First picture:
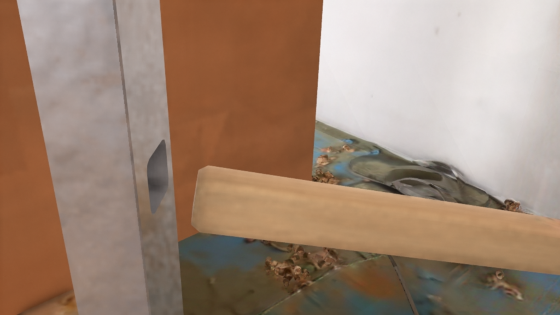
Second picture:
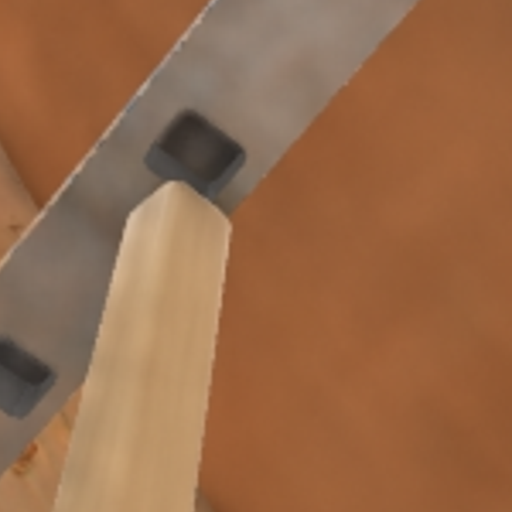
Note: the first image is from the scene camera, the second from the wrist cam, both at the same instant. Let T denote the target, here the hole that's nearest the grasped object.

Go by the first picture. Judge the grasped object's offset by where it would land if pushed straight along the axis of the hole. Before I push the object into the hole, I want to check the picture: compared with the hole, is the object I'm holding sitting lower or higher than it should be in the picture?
lower

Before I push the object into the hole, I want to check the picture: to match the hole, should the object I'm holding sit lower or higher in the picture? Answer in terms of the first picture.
higher

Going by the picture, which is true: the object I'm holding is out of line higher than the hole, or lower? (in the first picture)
lower

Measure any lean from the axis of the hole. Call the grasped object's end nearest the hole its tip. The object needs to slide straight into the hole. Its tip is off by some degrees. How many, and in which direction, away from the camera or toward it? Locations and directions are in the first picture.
13.7 degrees, toward the camera.

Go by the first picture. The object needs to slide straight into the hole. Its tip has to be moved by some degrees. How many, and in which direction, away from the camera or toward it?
13.7 degrees, away from the camera.

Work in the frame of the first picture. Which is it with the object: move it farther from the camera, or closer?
Move it closer to the camera, 8.9 mm.

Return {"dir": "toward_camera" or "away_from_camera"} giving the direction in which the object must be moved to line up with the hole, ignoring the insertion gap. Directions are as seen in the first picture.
{"dir": "toward_camera"}

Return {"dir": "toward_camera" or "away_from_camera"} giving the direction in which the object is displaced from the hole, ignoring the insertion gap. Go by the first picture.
{"dir": "away_from_camera"}

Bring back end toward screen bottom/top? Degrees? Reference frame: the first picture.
Toward screen top, 4.7°
